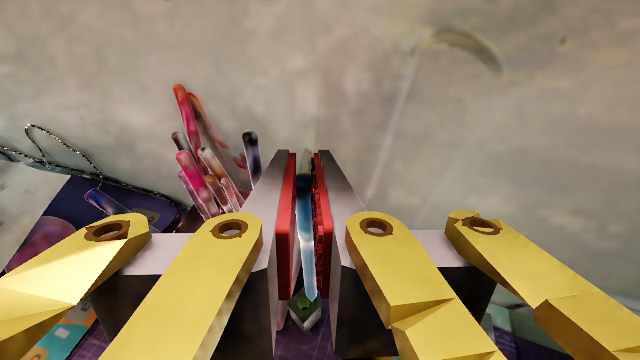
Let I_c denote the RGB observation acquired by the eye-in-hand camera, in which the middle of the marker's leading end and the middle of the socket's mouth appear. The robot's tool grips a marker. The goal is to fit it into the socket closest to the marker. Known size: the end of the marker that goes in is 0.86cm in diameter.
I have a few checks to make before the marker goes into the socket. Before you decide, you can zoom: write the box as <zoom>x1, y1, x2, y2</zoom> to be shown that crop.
<zoom>250, 240, 350, 340</zoom>
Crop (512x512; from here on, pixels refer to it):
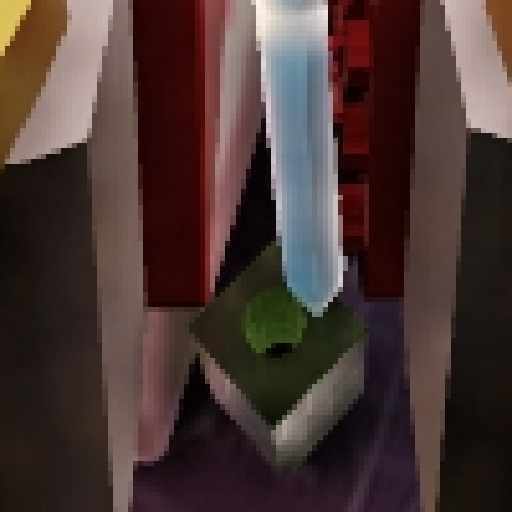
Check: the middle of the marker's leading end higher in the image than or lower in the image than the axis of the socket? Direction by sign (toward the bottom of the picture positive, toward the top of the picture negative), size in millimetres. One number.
-0.5
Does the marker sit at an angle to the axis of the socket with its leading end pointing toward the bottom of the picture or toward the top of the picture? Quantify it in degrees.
down, 8°
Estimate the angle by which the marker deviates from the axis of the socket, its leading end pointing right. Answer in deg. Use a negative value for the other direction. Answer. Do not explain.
+1
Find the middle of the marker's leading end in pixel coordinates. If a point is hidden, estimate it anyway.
[316, 310]
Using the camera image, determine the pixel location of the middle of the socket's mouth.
[274, 321]
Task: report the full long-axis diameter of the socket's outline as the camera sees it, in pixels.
69 px
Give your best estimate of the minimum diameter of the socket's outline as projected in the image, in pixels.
62 px
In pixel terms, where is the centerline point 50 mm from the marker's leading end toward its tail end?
[306, 152]
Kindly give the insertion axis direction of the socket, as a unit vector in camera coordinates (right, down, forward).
[-0.01, 0.63, 0.78]
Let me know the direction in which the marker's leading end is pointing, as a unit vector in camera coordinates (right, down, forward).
[0.00, 0.73, 0.68]
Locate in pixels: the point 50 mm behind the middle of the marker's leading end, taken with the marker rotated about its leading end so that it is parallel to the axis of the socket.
[312, 208]
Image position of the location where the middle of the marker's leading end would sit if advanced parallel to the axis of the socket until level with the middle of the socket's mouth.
[317, 318]
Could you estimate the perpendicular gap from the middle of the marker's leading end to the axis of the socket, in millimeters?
6.6 mm
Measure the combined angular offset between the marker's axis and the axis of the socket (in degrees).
8°
